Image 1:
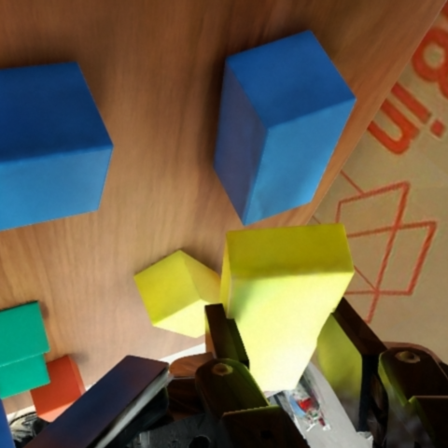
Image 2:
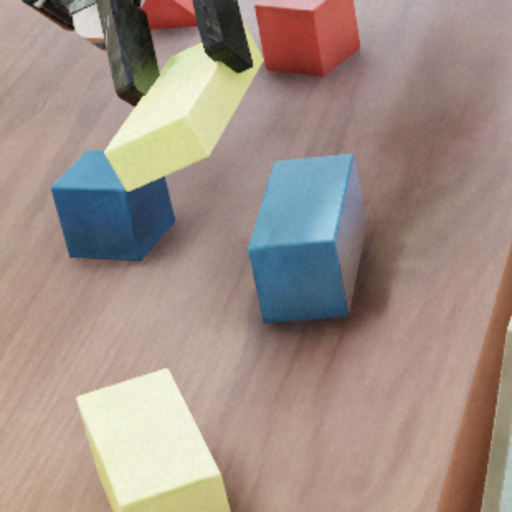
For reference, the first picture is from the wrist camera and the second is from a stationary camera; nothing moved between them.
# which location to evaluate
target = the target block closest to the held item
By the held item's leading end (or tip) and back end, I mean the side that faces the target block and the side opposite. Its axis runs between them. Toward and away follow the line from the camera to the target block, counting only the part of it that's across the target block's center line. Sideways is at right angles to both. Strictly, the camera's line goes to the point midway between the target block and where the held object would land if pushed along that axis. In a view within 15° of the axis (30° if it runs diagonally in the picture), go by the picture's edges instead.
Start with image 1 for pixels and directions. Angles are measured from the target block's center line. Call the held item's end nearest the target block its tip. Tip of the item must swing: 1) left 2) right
1
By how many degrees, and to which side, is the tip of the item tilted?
15° to the right
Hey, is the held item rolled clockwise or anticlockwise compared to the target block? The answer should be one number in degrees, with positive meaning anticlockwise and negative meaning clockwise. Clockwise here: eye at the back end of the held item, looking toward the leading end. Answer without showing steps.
0
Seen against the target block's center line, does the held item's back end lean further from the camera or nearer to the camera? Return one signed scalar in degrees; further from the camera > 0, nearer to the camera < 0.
-13
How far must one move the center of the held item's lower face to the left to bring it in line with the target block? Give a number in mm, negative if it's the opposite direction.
-27.7
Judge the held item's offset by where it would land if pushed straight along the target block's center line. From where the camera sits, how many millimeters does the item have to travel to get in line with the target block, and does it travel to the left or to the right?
27.7 mm, to the right
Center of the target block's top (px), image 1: (293, 171)
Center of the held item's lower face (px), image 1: (264, 304)
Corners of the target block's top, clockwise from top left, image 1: (267, 129), (360, 97), (311, 202), (242, 228)
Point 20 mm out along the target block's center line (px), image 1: (321, 222)
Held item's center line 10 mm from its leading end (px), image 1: (268, 333)
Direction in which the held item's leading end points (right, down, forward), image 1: [-0.06, -0.87, 0.49]
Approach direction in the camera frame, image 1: [-0.37, -0.85, 0.37]
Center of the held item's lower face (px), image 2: (199, 123)
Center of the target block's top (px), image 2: (302, 198)
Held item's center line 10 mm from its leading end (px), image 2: (184, 95)
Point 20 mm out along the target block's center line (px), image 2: (291, 144)
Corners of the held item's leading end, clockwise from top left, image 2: (190, 94), (265, 60), (210, 156), (126, 193)
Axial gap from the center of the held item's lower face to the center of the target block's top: 35.6 mm
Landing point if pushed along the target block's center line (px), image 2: (221, 220)
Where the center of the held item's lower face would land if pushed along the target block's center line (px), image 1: (218, 211)
